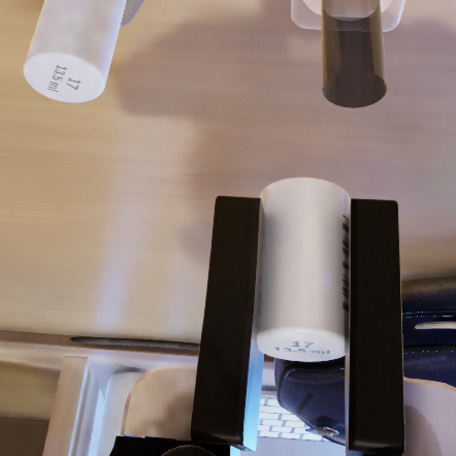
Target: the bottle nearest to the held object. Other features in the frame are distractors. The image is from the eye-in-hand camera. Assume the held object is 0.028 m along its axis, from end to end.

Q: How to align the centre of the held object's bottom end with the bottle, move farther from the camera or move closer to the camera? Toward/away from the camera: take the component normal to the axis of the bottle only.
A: closer
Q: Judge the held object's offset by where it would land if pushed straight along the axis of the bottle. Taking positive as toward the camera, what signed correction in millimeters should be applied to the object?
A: +5 mm
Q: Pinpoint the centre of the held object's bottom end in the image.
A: (304, 199)
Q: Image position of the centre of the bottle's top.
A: (354, 89)
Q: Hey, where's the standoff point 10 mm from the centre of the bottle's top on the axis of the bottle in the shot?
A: (356, 130)
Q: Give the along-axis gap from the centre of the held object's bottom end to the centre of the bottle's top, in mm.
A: 22
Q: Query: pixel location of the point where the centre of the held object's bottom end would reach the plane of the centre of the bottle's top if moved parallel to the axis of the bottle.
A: (305, 103)
